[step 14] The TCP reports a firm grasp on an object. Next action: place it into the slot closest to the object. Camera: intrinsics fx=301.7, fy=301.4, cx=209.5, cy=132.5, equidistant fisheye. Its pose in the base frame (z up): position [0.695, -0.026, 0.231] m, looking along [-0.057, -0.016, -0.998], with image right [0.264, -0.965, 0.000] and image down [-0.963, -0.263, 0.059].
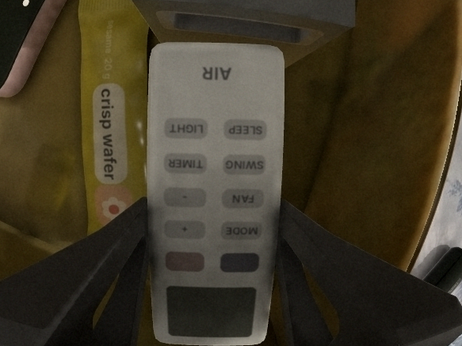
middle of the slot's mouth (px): (239, 28)
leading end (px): (217, 46)
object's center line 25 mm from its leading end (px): (215, 115)
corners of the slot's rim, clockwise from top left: (167, 12), (313, 31), (297, 43), (174, 28)
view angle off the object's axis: 76 deg
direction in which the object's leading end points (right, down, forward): [0.02, -1.00, -0.04]
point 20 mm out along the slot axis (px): (233, 81)
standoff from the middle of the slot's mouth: 7.6 mm
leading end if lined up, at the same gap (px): (237, 47)
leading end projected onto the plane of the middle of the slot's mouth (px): (219, 27)
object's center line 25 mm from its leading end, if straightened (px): (209, 114)
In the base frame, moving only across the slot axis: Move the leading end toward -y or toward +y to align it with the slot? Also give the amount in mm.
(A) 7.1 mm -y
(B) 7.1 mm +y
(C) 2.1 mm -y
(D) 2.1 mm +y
A
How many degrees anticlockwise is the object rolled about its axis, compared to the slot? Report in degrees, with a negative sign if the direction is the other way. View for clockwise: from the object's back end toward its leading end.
0
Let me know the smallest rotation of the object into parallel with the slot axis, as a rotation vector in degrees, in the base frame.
[0, -1, -5]
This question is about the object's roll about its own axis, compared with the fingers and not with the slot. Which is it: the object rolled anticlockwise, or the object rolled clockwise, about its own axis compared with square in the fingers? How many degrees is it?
1 deg anticlockwise
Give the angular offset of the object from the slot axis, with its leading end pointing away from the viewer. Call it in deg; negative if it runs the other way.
1
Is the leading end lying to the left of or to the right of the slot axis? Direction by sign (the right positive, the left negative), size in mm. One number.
-7.3
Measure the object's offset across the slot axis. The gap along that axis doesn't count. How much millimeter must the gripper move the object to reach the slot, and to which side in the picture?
7.3 mm to the right
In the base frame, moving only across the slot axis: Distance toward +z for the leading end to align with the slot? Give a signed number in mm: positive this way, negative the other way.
1.7
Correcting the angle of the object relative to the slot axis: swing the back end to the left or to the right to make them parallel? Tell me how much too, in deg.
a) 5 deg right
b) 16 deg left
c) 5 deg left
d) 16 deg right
c
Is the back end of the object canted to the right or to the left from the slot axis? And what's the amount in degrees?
5 deg right
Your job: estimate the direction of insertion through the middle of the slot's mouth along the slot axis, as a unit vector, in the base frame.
[0.99, 0.16, 0.00]
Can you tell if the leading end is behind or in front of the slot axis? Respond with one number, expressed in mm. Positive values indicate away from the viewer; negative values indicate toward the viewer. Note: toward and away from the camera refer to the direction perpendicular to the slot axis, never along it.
1.4
